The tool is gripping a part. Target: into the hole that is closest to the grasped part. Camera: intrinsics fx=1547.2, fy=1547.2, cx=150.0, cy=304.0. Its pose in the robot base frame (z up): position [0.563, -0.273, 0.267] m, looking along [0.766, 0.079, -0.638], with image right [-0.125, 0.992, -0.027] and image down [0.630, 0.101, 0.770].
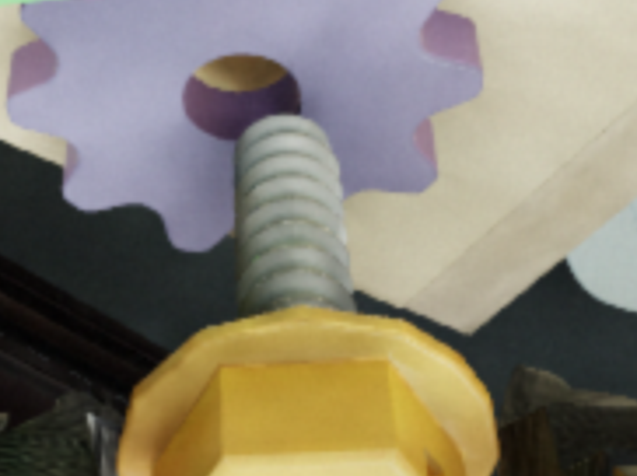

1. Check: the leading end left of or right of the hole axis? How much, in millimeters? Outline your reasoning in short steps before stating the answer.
Leading end at (281, 151), hole at (241, 99)
Gap along the axis ≈ 4.9 mm
Pushed straight in, it lands at (280, 121)
Its miss has a component of 38.7 px right
Scale that way ≈ 8.77 px/mm
Offset = 38.7 / 8.77 = 4.4 mm
Final answer: Right, 4.4 mm
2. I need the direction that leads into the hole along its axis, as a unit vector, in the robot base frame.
[0.00, 0.00, -1.00]
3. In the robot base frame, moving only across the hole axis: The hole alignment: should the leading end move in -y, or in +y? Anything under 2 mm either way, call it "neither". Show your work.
Move right ≈ -4.4 mm, along [-0.20, 0.98, 0.00]
Move away from the camera ≈ -3.6 mm, along [0.98, 0.20, 0.00]
y: -4.4 × 0.98 + -3.6 × 0.2 = -5.0 mm
Final answer: -y
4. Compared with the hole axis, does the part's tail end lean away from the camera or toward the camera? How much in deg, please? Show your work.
If it were straight, the part would be seen about 45° from end-on
It's seen about 34° from end-on
Its tail end leans 45 - 34 = 11° toward the camera, so its leading end points away from the camera
Final answer: Toward, 11°
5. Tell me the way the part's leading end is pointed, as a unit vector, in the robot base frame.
[0.18, 0.02, -0.98]
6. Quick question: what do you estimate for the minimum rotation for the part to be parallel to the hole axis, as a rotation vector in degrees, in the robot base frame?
[-1, 11, 0]
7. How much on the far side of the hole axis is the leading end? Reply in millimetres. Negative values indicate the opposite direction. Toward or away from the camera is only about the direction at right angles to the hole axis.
3.6
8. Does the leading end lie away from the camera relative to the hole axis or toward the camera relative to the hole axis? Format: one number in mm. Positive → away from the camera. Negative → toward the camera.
3.6
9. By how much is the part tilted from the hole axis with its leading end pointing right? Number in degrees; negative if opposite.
-1
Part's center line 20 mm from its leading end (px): (288, 260)
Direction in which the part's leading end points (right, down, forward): [0.03, -0.64, 0.77]
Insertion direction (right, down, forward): [0.03, -0.77, 0.64]
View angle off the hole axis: 43°
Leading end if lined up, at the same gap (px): (241, 130)
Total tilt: 11°
